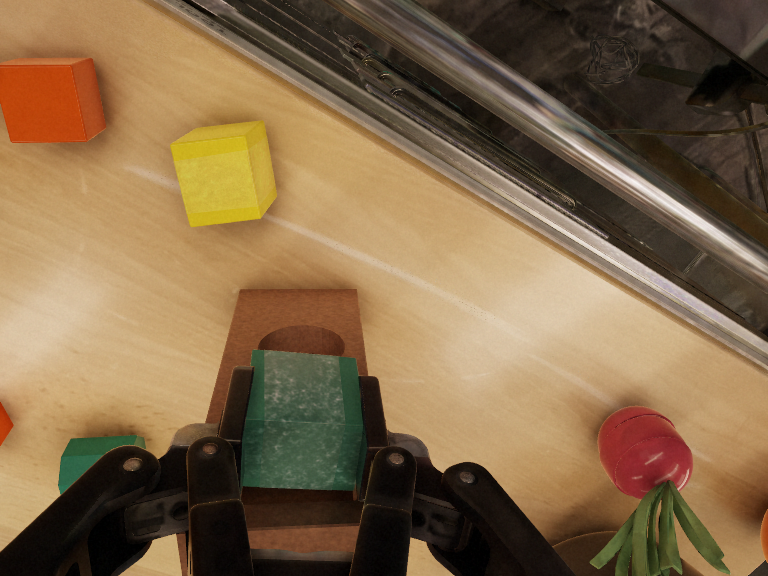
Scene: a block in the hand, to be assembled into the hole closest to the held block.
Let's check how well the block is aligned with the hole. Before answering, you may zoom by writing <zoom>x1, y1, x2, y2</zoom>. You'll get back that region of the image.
<zoom>220, 360, 430, 570</zoom>
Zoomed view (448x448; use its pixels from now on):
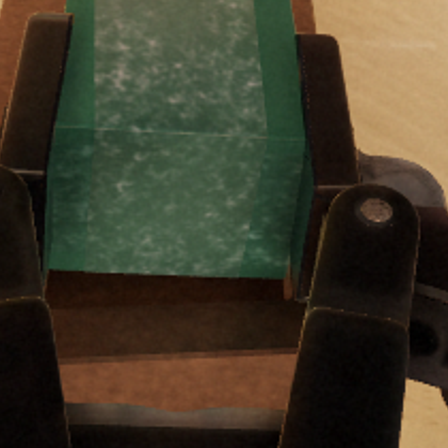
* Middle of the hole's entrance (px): (164, 208)
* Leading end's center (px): (163, 188)
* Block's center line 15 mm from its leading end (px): (174, 112)
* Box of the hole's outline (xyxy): [24, 124, 292, 310]
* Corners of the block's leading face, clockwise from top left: (55, 106), (267, 119), (286, 282), (35, 272)
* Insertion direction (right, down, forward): [-0.05, 0.90, 0.44]
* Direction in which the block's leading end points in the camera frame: [-0.18, 0.90, 0.41]
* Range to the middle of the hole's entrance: 22.3 cm
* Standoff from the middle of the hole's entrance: 0.0060 m
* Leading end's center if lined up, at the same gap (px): (163, 179)
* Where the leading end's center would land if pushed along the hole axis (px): (163, 217)
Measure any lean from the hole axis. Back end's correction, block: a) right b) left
b
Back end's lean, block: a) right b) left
a
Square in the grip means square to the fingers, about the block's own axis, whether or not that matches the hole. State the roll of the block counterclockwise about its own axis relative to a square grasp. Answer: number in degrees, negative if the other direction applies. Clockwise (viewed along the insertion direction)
1.6
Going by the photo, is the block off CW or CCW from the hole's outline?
It's off 1.7° CCW.
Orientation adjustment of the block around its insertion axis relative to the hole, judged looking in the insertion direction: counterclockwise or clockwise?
clockwise
